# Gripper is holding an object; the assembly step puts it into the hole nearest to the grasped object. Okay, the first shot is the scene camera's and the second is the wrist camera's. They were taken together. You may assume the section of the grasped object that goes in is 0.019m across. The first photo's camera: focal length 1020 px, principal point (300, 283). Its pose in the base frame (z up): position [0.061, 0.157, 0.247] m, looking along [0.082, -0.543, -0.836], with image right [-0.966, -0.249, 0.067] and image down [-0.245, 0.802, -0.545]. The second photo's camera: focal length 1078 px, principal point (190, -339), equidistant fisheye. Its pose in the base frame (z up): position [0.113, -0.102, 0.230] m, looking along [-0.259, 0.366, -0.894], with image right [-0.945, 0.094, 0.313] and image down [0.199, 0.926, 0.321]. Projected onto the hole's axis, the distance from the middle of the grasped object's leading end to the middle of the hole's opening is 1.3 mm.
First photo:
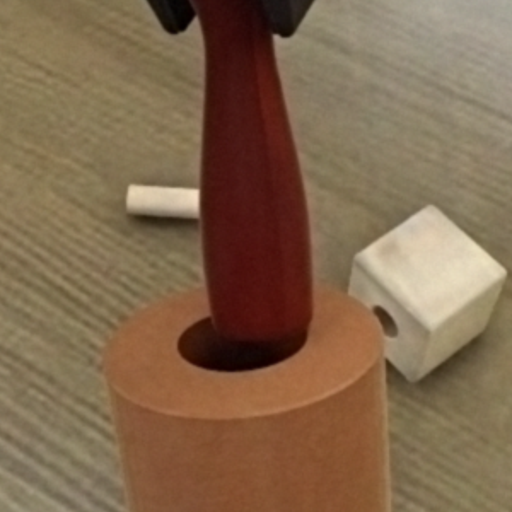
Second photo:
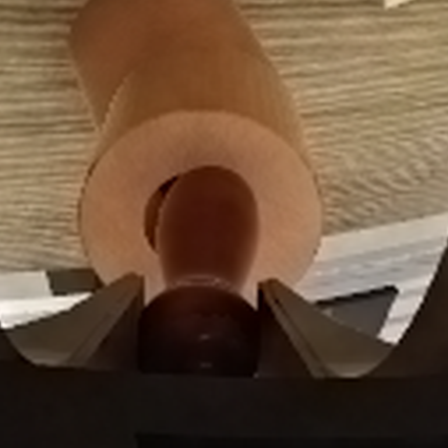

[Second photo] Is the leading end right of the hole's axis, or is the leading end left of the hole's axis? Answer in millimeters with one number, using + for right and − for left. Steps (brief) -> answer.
Leading end at (210, 205), hole at (200, 222)
Gap along the axis ≈ 1.3 mm
Pushed straight in, it lands at (210, 203)
Its miss has a component of 9.7 px right
Scale that way ≈ 5.09 px/mm
Offset = 9.7 / 5.09 = 1.9 mm
Answer: 1.9
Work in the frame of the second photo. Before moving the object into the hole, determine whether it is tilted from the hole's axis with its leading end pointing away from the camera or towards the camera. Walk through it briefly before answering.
If it were straight, the object would be seen about 22° from end-on
It's seen about 19° from end-on
Its tail end leans 22 - 19 = 3° towards the camera, so its leading end points away from the camera
Answer: away
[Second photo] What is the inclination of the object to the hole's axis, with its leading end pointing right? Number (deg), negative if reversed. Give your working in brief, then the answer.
Leading end at (210, 205)
50 mm back along its center line: (204, 308)
If it were straight, that would be at (209, 323)
The difference has a component of 6.0 px left
At about 6.61 px/mm, that's 6.0 / 6.61 = 0.9 mm
Its tail end leans asin(0.9 / 50) = 1° that way, so its leading end points right
Answer: 1
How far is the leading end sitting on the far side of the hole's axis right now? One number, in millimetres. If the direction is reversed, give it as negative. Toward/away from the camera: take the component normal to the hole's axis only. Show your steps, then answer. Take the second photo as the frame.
The second photo: leading end at (210, 205), hole at (200, 222)
The first photo: leading end at (263, 321), hole at (242, 338)
Let g be the gap along the axis, d the offset away from the second photo's camera, and s the offset to the right in the second photo
s ≈ 1.9 mm
In the second photo it looks -3.5 mm out along the axis: 0.4 g + 0.92 d - 0.01 s = -3.5
In the first photo it looks 2.5 mm out along the axis: 0.88 g - 0.4 d - 0.24 s = 2.5
Solving: g = 1.4 mm, d = -4.4 mm
Answer: -4.4
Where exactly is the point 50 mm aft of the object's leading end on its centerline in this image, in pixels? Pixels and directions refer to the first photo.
(238, 32)
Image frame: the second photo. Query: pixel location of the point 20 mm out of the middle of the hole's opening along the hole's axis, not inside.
(199, 264)
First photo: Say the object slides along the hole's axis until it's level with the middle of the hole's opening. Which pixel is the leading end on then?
(263, 328)
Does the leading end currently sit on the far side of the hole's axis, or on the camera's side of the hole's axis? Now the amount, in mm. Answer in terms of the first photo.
far side, 2.8 mm
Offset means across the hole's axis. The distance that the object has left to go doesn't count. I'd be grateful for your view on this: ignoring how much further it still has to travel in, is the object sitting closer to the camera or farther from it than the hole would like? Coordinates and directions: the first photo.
farther
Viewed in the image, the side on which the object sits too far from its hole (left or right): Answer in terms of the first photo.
Right
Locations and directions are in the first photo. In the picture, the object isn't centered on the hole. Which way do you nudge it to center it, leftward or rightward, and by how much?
Leftward, 3.9 mm
